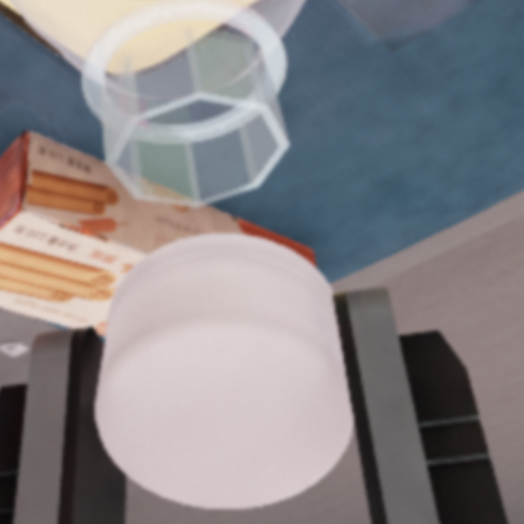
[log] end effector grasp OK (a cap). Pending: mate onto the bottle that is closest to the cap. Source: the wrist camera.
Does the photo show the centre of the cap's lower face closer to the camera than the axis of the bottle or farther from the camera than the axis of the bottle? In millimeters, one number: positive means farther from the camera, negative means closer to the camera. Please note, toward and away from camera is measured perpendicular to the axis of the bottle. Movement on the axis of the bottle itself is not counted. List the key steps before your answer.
Leading end at (224, 326), bottle at (198, 154)
Gap along the axis ≈ 20.7 mm
Pushed straight on, it lands at (204, 202)
Its miss has a component of 48.4 px farther from the camera
Scale that way ≈ 4.01 px/mm
Offset = 48.4 / 4.01 = 12.1 mm
=> 12.1
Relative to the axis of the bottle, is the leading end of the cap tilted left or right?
right
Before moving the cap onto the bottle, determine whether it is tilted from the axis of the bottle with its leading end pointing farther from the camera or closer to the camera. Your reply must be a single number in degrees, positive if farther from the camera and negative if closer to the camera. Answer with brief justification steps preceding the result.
If it were straight, the cap would be seen about 63° from end-on
It's seen about 43° from end-on
Its tail end leans 63 - 43 = 20° closer to the camera, so its leading end points farther from the camera
=> 20
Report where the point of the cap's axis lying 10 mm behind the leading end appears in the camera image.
(224, 382)
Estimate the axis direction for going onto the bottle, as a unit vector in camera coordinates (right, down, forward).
[-0.12, -0.71, 0.69]
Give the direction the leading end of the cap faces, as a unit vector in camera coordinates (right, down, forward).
[0.03, -0.44, 0.90]
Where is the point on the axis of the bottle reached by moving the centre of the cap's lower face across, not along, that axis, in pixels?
(218, 281)
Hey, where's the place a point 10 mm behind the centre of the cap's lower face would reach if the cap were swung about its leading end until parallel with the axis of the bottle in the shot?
(235, 397)
